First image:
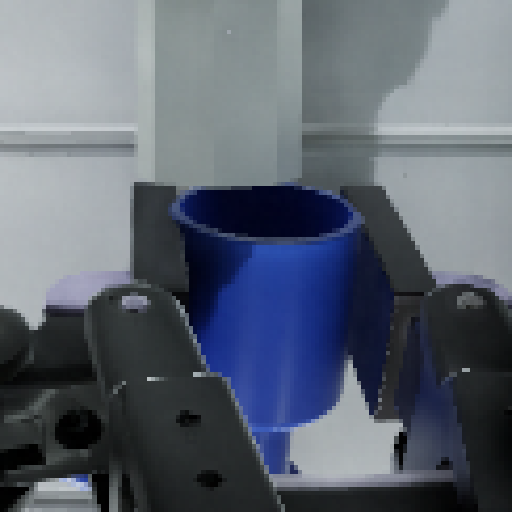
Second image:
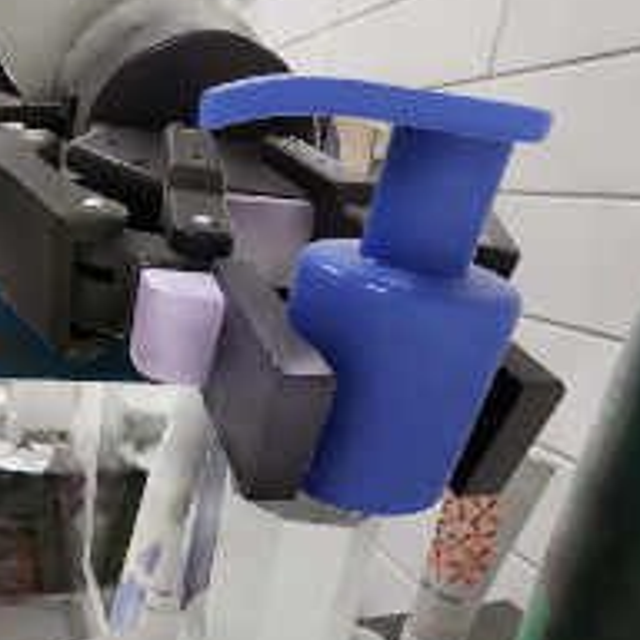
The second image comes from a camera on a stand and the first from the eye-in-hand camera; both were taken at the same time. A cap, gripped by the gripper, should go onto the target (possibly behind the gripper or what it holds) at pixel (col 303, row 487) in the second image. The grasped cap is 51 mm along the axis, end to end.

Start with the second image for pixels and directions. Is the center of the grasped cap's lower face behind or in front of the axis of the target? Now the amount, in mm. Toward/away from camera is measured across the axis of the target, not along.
4.9 mm behind
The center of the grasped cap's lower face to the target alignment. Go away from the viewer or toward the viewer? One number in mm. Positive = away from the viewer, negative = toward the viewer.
-4.9
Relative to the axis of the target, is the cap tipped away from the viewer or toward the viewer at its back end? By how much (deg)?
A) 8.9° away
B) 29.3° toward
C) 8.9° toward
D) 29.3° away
C
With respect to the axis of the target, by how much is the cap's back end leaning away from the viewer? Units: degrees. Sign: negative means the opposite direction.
-8.9
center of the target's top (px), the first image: [218, 176]
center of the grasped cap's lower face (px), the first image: [266, 208]
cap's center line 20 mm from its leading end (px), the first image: [257, 328]
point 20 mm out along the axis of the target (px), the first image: [216, 304]
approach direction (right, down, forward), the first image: [0.00, -1.00, -0.05]
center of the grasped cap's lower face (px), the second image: [347, 456]
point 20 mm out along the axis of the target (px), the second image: [329, 365]
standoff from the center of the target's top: 4.8 mm
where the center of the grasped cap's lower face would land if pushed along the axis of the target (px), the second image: [341, 483]
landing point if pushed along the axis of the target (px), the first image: [267, 177]
